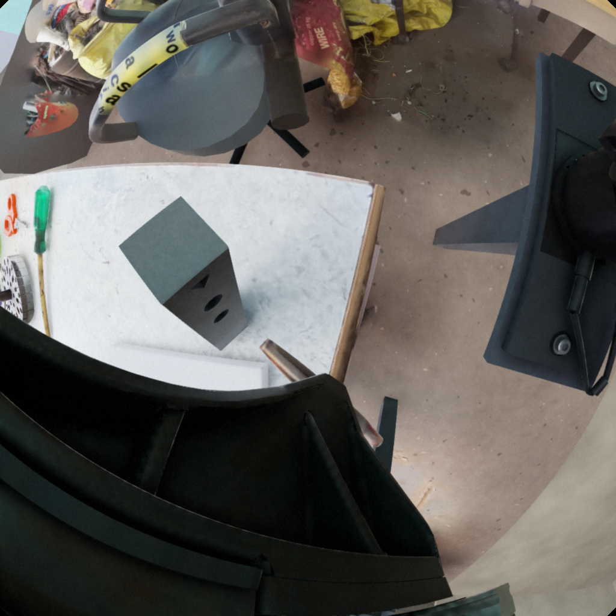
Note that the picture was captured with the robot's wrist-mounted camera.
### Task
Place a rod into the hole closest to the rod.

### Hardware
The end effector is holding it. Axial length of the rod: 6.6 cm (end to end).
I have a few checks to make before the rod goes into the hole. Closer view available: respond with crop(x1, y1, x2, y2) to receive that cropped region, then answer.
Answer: crop(140, 230, 310, 400)
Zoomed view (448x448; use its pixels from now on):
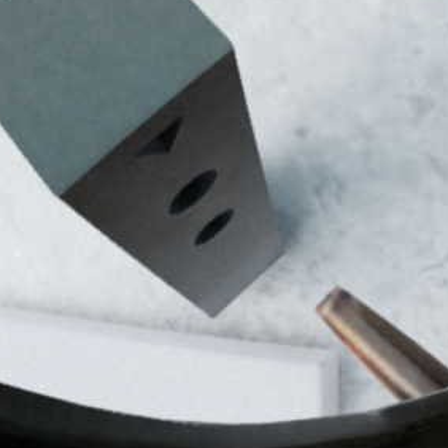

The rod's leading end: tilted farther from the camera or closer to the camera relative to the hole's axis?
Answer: closer

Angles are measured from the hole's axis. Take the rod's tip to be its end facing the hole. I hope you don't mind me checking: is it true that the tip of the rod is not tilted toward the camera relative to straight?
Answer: No

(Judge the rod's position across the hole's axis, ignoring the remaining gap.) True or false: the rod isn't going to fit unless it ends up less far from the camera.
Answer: False

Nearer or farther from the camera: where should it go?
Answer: farther

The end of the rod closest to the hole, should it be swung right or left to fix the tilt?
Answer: It should be swung right.

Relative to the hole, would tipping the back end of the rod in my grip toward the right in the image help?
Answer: No

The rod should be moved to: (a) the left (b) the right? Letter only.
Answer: a

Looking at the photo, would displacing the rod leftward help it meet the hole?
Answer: Yes
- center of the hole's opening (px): x=193, y=192
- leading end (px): x=325, y=296
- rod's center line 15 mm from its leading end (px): x=400, y=365
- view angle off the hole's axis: 72.4°
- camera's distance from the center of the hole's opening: 12.2 cm
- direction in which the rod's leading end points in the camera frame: [-0.73, -0.68, -0.06]
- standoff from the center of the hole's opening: 25.9 mm
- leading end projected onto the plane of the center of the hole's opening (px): x=209, y=172
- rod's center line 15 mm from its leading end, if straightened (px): x=396, y=370
